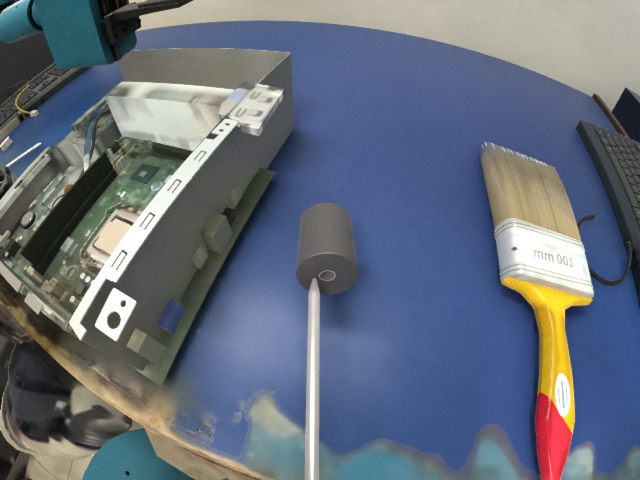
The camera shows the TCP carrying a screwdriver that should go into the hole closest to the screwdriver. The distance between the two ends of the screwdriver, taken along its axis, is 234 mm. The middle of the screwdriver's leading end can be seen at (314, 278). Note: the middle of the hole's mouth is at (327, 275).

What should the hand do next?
Swing the screwdriver's rear end 5° toward the camera, pivoting on its leading end. Shift the screwdriver 7 mm right. Then push it straight in.
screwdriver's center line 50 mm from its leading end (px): (312, 360)
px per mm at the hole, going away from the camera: 1.2
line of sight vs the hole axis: 48°
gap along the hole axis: 3 mm
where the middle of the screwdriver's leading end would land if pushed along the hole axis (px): (314, 275)
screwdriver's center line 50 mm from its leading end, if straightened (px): (313, 356)
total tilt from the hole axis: 5°
